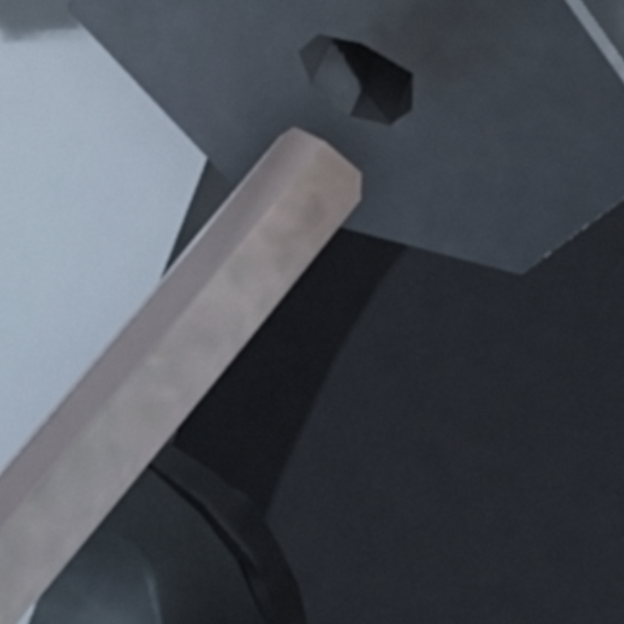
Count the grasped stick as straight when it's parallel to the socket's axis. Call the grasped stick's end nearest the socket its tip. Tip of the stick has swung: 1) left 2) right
2

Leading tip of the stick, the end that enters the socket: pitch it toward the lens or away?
Away

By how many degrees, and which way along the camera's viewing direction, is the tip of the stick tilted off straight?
3° toward the camera

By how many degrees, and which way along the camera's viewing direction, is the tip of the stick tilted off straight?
3° toward the camera

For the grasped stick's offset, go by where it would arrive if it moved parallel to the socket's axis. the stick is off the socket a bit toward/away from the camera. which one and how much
away, 1 mm

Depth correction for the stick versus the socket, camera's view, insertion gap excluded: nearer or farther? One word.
nearer
